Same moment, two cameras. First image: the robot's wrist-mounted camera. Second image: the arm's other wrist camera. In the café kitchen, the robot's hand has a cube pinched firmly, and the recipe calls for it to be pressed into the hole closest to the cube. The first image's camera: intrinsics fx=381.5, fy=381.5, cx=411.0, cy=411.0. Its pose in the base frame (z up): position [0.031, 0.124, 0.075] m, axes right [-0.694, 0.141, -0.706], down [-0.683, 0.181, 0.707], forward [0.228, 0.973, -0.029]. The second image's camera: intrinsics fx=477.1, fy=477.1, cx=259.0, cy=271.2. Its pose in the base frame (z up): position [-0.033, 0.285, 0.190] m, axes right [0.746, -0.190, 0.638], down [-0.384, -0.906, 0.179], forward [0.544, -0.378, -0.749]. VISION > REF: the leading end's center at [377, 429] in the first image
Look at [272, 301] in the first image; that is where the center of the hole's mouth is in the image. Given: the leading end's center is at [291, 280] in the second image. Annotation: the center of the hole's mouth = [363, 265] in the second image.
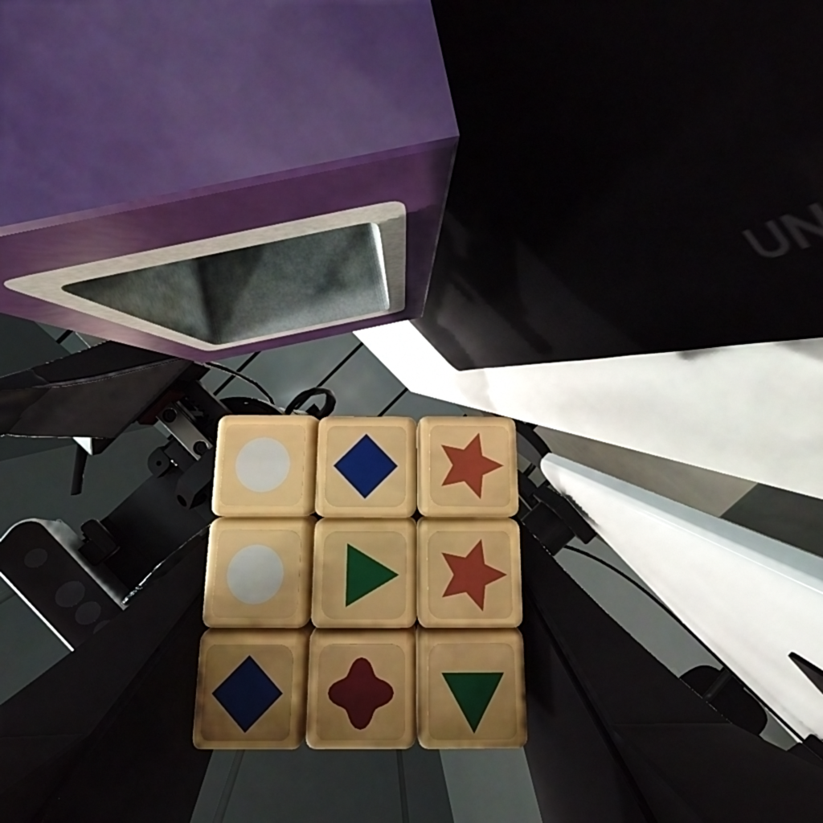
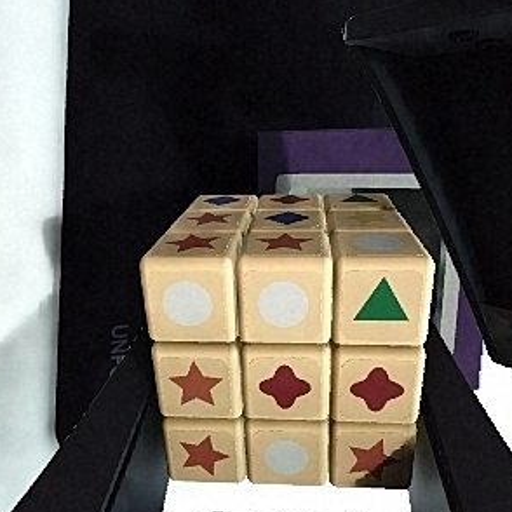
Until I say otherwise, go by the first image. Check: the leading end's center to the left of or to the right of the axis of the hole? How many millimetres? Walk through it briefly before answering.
Leading end at [377, 429], hole at [272, 301]
Gap along the axis ≈ 37.8 mm
Pushed straight in, it lands at [347, 289]
Its miss has a component of 76.0 px to the right
Scale that way ≈ 3.92 px/mm
Offset = 76.0 / 3.92 = 19.4 mm
Answer: right, 19.4 mm

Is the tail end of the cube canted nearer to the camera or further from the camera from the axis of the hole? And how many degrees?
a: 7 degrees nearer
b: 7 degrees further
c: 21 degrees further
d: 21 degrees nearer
a

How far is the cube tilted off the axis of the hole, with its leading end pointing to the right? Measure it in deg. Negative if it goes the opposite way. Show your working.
Leading end at [377, 429]
50 mm back along its center line: [375, 633]
If it were straight, that would be at [417, 614]
The difference has a component of 46.6 px to the left
At about 4.0 px/mm, that's 46.6 / 4.0 = 11.6 mm
Its tail end leans asin(11.6 / 50) = 13° that way, so its leading end points to the right
Answer: 13
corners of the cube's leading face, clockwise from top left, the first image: [217, 412], [515, 412], [467, 438], [299, 438]
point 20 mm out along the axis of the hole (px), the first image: [289, 377]
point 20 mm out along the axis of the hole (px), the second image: [357, 278]
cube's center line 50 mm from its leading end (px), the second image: [285, 367]
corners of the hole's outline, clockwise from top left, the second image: [288, 187], [451, 188], [439, 346], [288, 331]
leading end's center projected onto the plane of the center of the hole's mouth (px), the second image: [313, 257]
